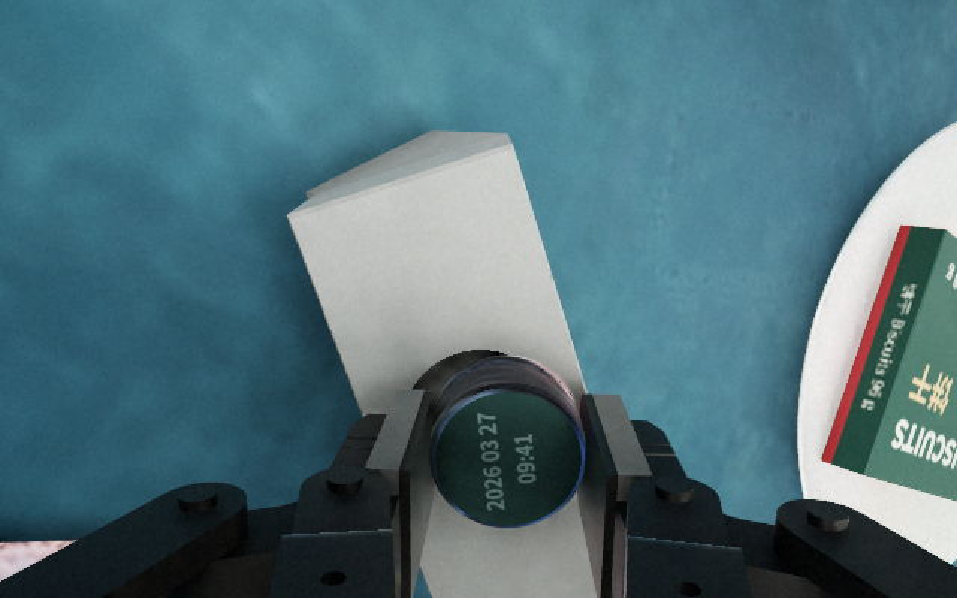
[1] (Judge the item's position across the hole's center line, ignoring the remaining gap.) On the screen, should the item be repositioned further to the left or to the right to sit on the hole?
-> It should be repositioned further to the left.

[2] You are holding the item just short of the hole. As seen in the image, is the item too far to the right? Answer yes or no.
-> Yes
